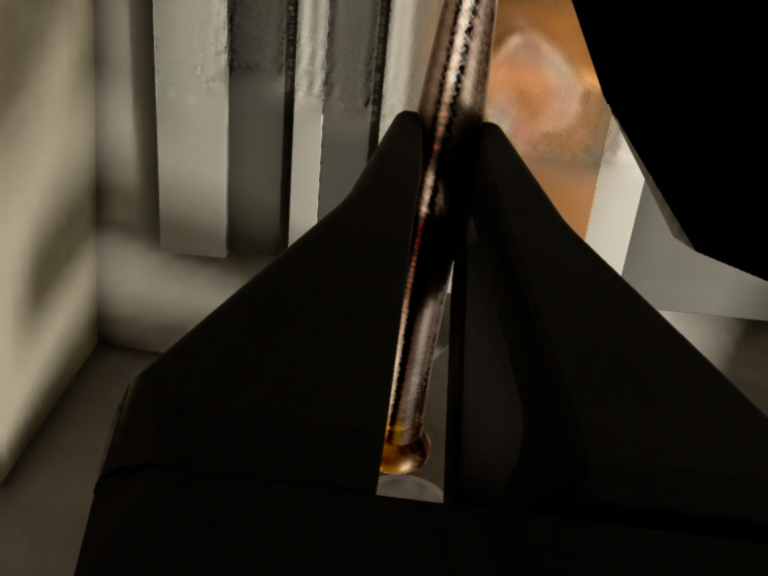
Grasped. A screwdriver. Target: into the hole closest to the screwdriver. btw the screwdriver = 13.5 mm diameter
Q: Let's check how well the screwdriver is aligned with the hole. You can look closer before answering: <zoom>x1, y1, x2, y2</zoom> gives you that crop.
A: <zoom>170, 156, 590, 576</zoom>
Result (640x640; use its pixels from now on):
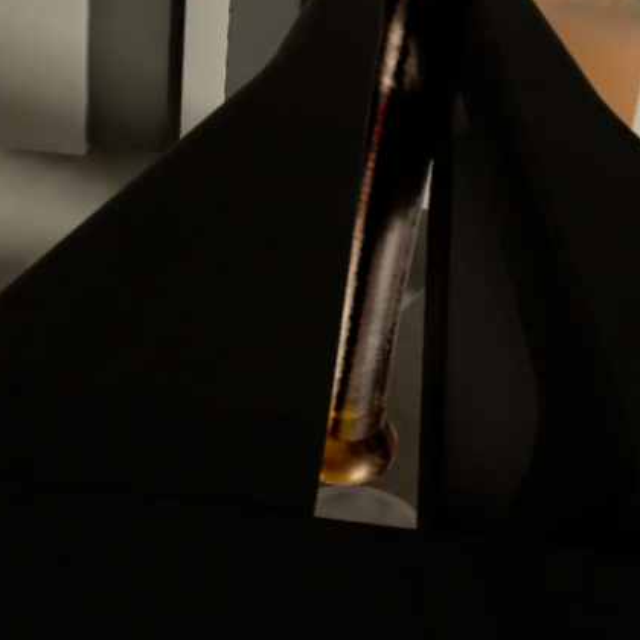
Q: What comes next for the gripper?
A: Shift the screwdriver 4.5 mm to the right and 4.8 mm away from the viewer. Then push it straight in.
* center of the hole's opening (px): (359, 532)
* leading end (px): (335, 454)
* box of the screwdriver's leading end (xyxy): [277, 418, 392, 493]
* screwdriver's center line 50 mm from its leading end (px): (405, 57)
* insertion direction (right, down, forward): [-0.13, 0.87, 0.47]
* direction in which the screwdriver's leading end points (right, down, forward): [-0.14, 0.87, 0.47]
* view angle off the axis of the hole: 48.7°
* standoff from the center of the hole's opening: 15.2 mm
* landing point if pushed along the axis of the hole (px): (318, 552)
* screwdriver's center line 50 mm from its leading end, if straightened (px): (405, 57)
